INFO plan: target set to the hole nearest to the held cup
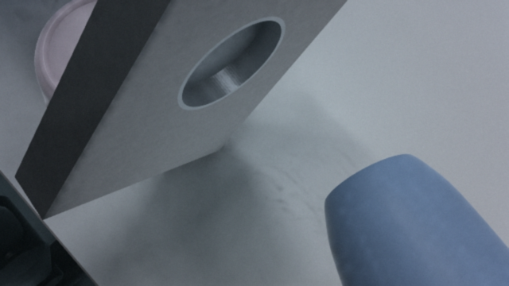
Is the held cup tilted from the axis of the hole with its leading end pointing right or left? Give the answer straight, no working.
Right
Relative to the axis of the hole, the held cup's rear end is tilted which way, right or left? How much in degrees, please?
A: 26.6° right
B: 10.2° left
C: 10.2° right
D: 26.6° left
B
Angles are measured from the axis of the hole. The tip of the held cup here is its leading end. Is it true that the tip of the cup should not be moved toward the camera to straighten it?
No
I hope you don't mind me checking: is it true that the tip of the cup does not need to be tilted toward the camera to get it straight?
No
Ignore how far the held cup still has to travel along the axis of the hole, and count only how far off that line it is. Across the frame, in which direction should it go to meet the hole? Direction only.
left
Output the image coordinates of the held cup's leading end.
(369, 181)
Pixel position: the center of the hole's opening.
(233, 66)
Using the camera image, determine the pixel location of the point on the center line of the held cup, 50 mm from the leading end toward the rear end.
(427, 282)
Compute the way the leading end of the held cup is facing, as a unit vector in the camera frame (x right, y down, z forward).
[-0.39, -0.81, 0.43]
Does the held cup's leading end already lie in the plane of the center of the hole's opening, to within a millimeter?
No
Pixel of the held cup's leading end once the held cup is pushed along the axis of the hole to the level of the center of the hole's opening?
(256, 46)
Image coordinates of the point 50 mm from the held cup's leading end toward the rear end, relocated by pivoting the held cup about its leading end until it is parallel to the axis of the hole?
(443, 270)
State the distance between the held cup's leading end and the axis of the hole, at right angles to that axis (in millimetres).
15 mm
